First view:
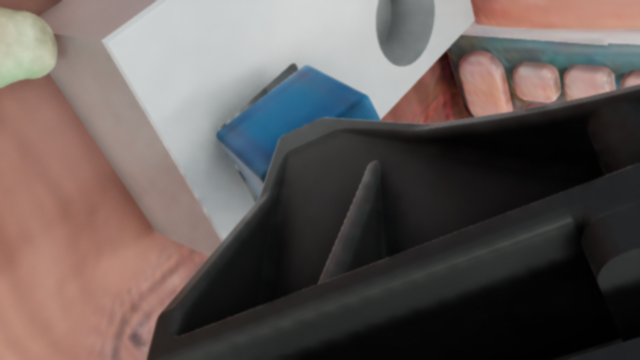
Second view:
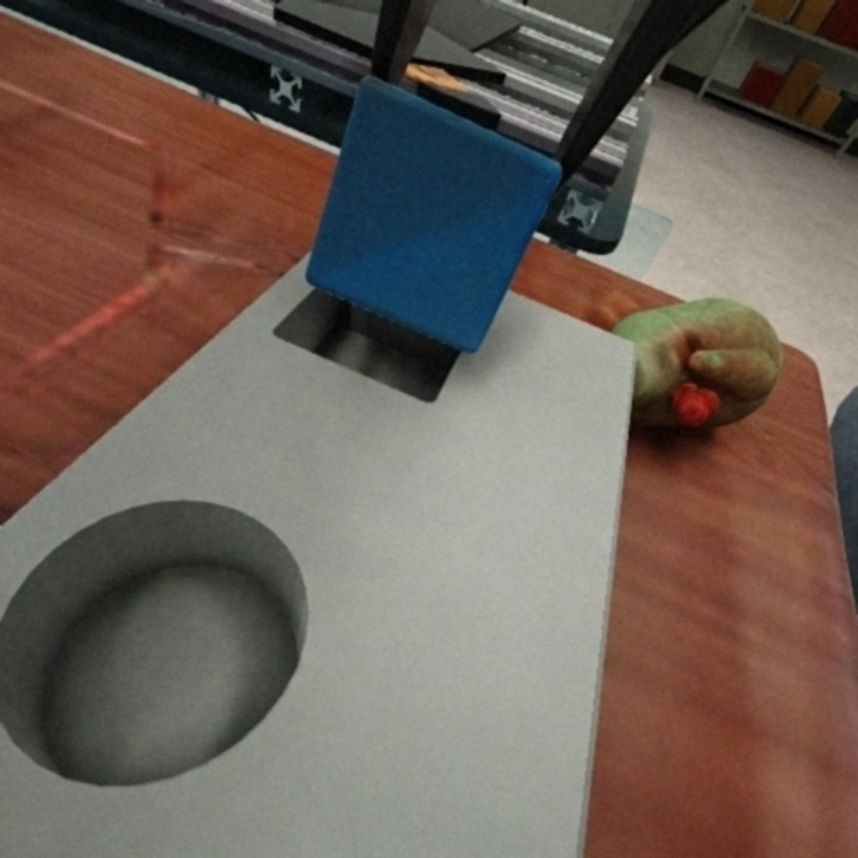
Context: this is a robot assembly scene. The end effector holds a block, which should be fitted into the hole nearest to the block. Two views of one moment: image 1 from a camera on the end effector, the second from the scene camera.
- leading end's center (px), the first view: (287, 140)
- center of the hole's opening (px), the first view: (279, 140)
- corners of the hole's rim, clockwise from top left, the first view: (216, 130), (294, 60), (331, 148), (263, 218)
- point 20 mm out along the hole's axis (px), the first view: (331, 153)
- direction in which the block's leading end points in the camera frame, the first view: [-0.47, -0.37, 0.80]
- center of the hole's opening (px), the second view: (384, 322)
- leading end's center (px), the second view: (404, 299)
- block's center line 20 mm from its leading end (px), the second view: (445, 192)
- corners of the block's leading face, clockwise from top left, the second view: (300, 283), (349, 252), (482, 311), (475, 359)
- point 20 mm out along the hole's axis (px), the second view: (406, 229)
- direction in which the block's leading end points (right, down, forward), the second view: [-0.37, 0.81, 0.46]
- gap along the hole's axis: 6 mm
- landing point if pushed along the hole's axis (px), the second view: (398, 324)
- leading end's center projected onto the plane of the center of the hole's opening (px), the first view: (272, 136)

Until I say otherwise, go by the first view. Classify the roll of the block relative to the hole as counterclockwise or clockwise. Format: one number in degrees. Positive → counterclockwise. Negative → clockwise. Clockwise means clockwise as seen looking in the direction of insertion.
6

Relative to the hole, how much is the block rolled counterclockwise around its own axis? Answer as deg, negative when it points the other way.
6

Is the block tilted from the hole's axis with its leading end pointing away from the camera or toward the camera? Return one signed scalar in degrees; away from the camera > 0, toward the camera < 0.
15

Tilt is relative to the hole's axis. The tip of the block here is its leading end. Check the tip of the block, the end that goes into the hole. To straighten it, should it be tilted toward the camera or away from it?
Toward the camera

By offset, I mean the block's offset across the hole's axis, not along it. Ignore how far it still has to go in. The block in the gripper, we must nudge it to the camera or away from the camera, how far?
Away from the camera, 3 mm.

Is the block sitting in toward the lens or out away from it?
in

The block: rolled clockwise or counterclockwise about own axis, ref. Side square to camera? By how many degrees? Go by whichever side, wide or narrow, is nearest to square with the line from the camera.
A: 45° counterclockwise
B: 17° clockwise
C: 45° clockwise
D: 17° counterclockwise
B

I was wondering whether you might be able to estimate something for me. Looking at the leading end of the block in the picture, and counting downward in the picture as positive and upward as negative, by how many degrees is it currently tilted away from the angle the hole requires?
-13°

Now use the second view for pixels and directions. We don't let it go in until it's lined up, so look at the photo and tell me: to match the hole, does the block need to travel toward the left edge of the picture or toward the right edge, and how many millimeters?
Toward the left edge, 3 mm

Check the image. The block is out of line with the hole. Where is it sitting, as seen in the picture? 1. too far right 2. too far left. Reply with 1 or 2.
1
